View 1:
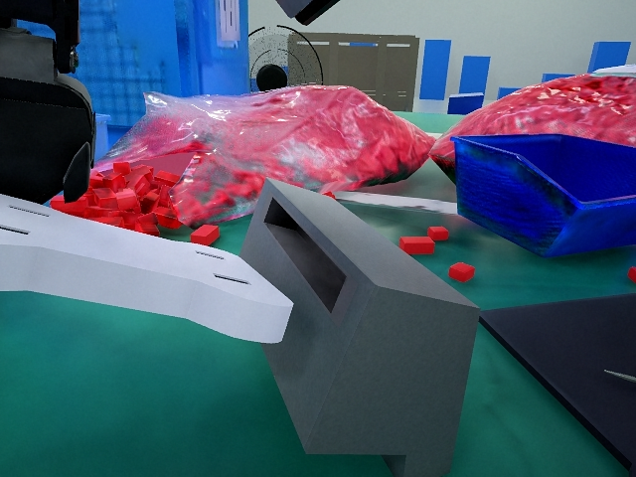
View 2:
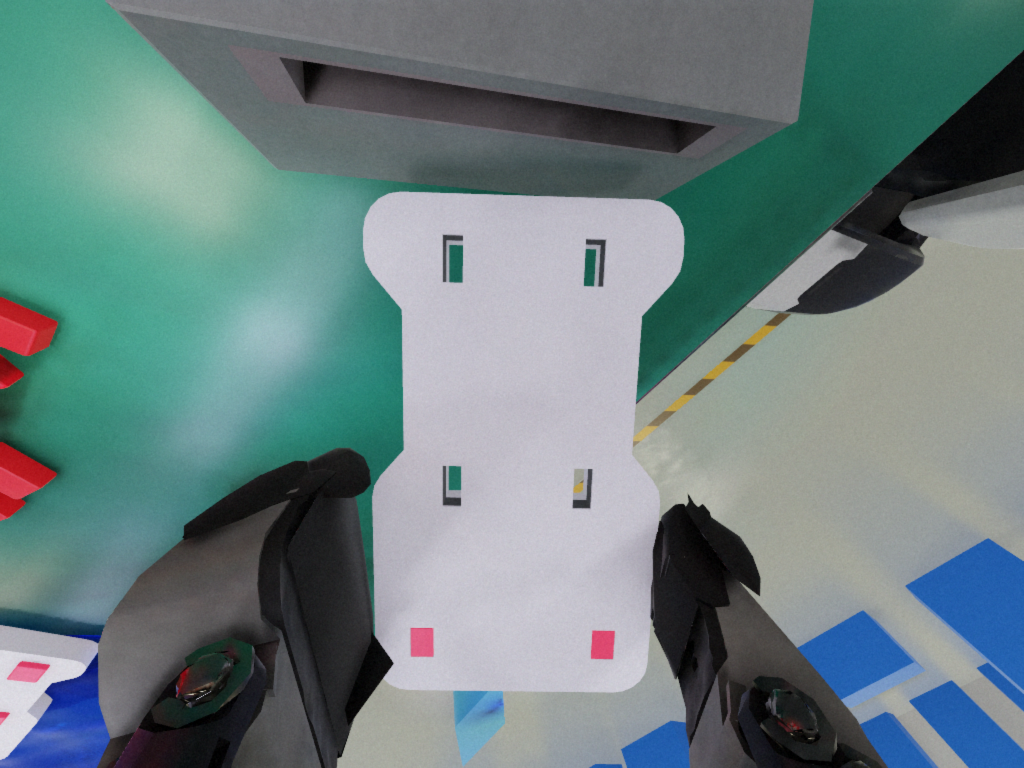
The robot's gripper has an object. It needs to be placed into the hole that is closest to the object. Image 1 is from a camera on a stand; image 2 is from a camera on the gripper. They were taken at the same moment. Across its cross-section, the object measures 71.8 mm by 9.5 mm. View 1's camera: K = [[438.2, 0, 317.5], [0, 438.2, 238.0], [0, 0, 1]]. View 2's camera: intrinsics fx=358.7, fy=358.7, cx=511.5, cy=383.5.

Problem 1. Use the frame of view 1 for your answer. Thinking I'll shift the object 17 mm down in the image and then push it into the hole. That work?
Not yet. That move goes the wrong way. Turn the object 11.6 degrees clockwise, as seen from its tail end. Move the object 17 mm up in the image. Then push it straight in.
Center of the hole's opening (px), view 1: (295,243)
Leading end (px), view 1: (257,289)
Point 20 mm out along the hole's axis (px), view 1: (238,229)
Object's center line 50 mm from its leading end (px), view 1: (86,252)
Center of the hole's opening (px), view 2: (518,115)
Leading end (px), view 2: (524,203)
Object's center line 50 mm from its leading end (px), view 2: (518,414)
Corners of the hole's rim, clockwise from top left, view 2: (279,57), (716,126), (677,153), (305,103)
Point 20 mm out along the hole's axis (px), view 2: (516,232)
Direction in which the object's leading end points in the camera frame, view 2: [0.03, -0.99, -0.13]
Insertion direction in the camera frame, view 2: [0.02, -0.99, -0.16]
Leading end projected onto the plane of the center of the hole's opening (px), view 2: (525,159)
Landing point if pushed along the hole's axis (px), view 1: (283,294)
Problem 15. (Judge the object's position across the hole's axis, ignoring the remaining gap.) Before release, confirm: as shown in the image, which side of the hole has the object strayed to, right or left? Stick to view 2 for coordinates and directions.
Right
